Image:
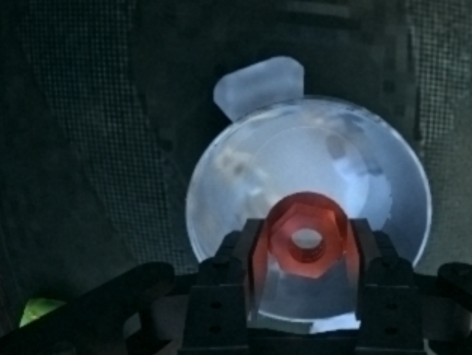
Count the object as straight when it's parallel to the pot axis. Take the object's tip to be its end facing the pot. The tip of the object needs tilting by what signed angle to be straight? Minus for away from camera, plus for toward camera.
+6°
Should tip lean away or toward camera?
toward
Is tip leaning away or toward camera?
away
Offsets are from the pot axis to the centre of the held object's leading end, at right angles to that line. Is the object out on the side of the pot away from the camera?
No
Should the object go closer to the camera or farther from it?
Farther
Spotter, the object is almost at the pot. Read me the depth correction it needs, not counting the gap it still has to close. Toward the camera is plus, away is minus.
-11.9 mm
